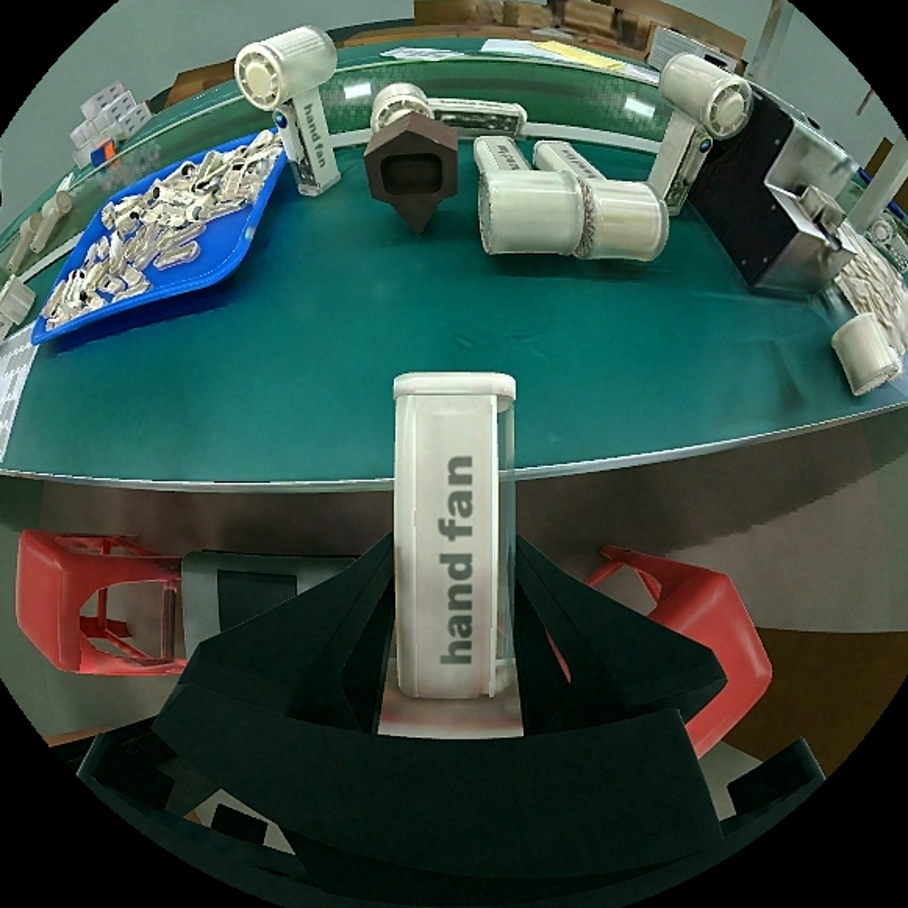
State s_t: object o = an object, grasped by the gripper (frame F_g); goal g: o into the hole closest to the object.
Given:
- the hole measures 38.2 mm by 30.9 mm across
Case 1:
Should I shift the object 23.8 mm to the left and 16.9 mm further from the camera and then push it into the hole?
No. Tilt the object's back end 12 degrees nearer to the camera, pivoting on its leading end. Then make that move, and push it straight in.
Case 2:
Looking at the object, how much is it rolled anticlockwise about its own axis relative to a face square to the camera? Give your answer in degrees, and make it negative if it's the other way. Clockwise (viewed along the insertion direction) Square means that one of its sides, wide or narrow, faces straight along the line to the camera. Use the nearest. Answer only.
0
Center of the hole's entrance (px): (411, 174)
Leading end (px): (454, 385)
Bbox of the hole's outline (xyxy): [380, 153, 442, 194]
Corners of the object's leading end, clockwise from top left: (389, 371), (519, 371), (504, 395), (403, 395)
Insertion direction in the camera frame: [0.00, -0.92, 0.40]
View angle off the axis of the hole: 30 degrees
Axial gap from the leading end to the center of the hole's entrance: 156.5 mm
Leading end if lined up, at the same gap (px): (384, 403)
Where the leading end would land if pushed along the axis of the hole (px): (452, 154)
